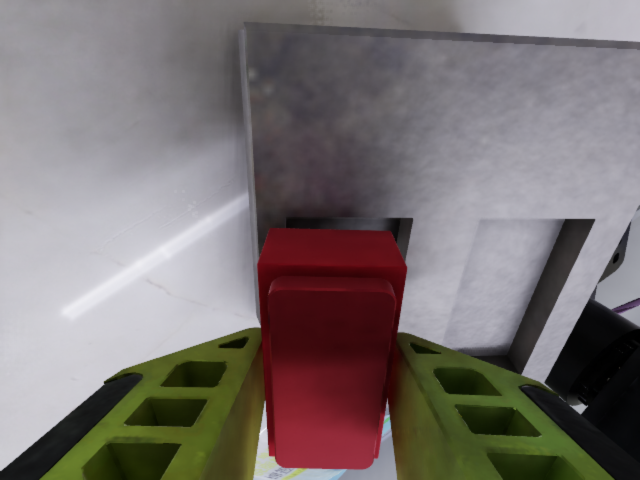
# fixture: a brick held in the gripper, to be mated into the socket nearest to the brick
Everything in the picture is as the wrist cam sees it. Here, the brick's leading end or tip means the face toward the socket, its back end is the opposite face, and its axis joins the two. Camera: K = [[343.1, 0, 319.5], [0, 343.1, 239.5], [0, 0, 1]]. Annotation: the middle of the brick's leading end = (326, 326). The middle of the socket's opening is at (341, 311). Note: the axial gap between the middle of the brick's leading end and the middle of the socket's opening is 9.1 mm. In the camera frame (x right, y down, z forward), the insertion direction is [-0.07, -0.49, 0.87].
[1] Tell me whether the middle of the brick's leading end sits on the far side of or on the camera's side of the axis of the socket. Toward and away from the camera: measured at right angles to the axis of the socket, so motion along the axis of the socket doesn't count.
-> Camera's side

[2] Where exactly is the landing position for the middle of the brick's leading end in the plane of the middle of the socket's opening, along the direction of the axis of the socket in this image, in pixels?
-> (323, 306)

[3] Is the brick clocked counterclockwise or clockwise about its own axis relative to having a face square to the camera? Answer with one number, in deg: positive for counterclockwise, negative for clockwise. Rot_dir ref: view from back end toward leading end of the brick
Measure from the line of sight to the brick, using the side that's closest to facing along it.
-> -3

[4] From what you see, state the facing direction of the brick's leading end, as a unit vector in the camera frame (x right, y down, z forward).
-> [0.00, -0.43, 0.90]

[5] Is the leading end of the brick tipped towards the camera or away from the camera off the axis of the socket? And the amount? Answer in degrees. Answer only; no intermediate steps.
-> Away, 5°

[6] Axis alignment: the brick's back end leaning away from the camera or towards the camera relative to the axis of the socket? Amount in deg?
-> Towards, 5°

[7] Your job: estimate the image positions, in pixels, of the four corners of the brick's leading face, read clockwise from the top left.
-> (269, 227), (391, 230), (370, 402), (276, 400)

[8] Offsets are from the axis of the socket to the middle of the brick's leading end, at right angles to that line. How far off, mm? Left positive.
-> 5 mm

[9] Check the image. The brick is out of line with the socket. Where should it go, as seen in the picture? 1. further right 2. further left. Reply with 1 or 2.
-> 1

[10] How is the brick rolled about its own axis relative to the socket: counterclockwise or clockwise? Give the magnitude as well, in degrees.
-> Counterclockwise, 1°

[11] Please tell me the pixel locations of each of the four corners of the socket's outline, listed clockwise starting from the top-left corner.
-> (285, 216), (413, 217), (382, 380), (286, 383)

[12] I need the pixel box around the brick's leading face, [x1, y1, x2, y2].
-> [269, 227, 391, 402]

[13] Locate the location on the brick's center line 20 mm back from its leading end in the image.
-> (327, 379)

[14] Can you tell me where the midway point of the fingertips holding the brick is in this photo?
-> (326, 339)

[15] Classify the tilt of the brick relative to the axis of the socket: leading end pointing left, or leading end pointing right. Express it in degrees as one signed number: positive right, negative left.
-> 4

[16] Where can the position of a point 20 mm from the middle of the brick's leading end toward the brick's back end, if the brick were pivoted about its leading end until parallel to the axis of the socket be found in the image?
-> (333, 383)
